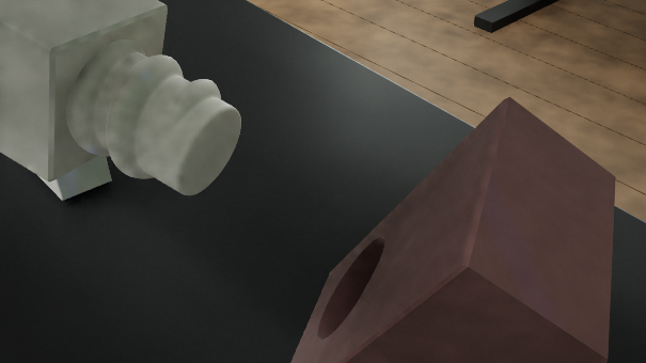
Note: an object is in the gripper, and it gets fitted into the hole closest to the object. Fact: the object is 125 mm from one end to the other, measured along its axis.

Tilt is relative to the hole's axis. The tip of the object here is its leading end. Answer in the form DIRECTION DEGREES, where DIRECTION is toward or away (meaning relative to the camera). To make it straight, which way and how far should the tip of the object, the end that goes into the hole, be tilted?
away 21

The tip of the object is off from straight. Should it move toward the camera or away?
away

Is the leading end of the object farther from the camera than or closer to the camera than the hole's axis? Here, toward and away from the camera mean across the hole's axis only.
closer

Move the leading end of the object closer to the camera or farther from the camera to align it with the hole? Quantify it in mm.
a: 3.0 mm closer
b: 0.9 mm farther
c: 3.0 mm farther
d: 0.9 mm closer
c
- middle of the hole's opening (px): (351,287)
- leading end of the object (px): (212,153)
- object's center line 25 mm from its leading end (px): (111,93)
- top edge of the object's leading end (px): (239,110)
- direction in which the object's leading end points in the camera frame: [0.86, 0.50, -0.10]
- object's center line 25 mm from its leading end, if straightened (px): (98,79)
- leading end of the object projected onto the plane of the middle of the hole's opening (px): (373,256)
